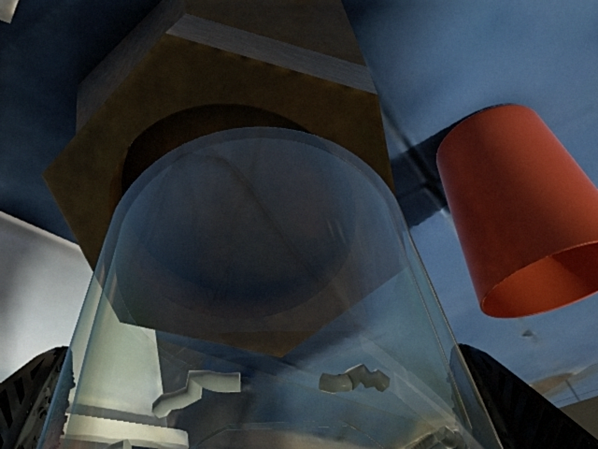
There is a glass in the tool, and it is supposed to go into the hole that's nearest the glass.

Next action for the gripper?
Tilt the glass's tail end 6 deg left and 3 deg to the far side, pivoting on its leading end. Shift the glass 9.8 mm left and 11.9 mm to the far side. Then push it straight in.
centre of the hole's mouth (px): (232, 223)
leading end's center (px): (260, 271)
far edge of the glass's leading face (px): (240, 383)
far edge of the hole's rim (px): (218, 317)
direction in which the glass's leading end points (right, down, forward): [-0.10, -0.48, 0.87]
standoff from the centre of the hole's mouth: 39.9 mm
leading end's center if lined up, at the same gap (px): (215, 302)
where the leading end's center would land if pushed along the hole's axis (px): (269, 196)
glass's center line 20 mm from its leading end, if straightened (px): (254, 325)
